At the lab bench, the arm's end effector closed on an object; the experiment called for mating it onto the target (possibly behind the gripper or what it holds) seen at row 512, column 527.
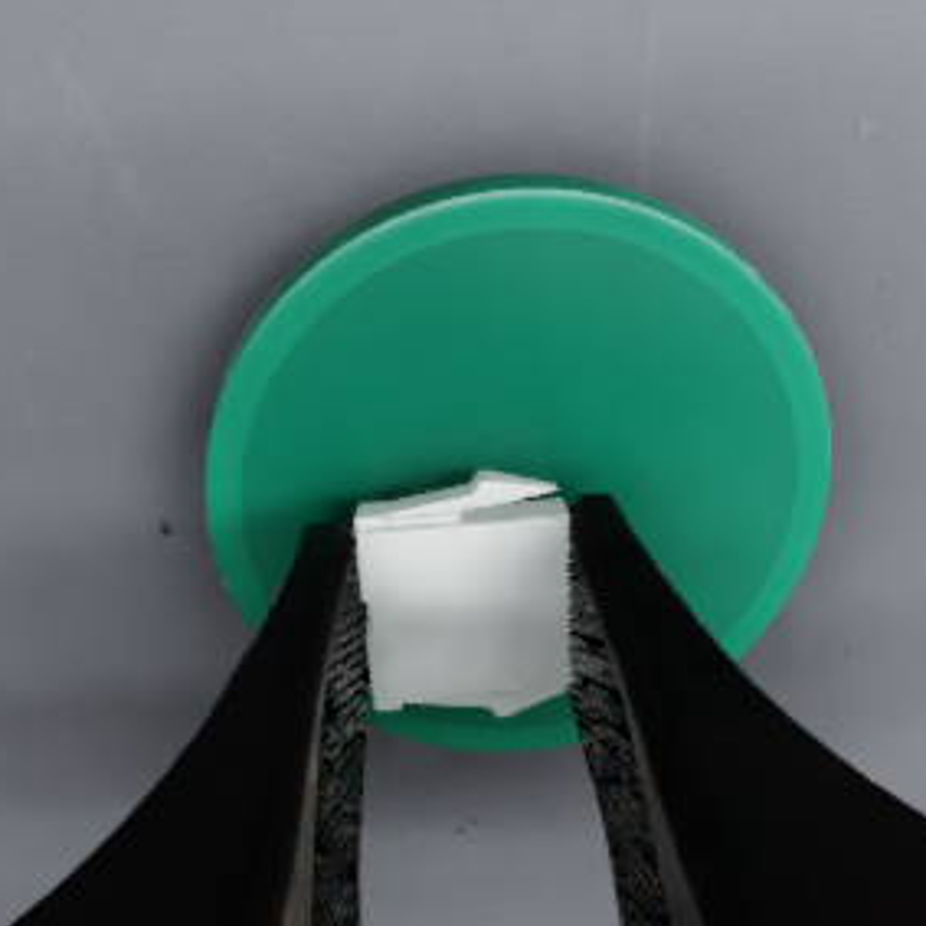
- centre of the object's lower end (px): [468, 587]
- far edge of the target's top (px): [563, 749]
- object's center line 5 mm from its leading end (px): [469, 599]
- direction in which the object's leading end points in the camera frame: [-0.02, -0.10, 0.99]
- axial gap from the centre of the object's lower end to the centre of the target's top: 6.4 mm
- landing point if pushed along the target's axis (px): [465, 561]
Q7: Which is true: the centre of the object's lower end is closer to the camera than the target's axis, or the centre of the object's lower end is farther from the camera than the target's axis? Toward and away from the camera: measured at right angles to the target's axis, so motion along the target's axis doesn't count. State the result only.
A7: farther
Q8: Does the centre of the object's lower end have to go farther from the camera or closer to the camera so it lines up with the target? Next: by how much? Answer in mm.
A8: closer, 5.9 mm
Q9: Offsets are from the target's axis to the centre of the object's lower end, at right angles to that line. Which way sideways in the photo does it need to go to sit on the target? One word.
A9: right
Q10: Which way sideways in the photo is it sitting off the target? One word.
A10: left
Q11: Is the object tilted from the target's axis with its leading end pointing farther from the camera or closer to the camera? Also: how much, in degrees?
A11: farther, 14°
